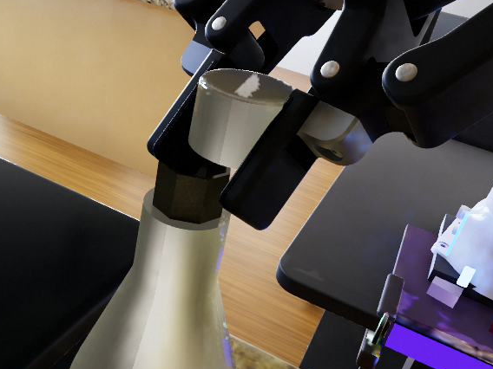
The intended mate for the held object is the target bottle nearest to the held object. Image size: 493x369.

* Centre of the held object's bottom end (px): [238, 146]
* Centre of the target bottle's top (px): [195, 161]
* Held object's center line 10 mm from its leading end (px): [244, 116]
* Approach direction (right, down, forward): [-0.19, 0.86, 0.47]
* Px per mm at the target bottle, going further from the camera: 1.3
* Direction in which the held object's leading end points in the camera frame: [-0.18, 0.86, 0.48]
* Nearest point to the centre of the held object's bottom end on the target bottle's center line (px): [201, 128]
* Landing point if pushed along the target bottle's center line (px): [230, 180]

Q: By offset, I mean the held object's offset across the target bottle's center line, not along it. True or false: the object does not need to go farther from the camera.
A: False
